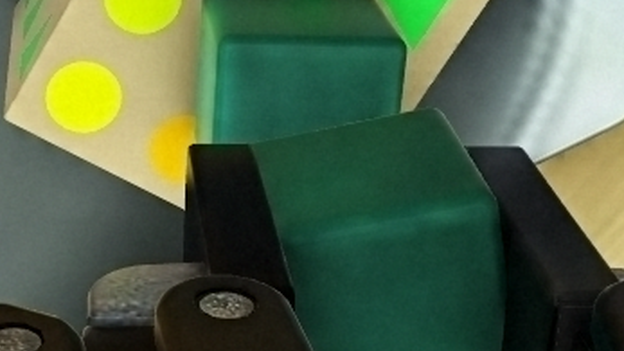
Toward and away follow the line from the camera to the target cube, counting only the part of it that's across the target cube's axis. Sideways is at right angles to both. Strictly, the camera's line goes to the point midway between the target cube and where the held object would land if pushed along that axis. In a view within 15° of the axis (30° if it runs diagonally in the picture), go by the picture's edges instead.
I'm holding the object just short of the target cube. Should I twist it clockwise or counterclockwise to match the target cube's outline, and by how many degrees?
Clockwise, 14 degrees.
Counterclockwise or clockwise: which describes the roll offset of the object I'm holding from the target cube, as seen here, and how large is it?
Counterclockwise, 14°.
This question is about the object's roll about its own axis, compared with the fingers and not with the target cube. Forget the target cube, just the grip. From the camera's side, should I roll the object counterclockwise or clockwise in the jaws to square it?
clockwise
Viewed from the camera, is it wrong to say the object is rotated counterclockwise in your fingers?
No
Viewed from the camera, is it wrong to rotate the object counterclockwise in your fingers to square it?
Yes
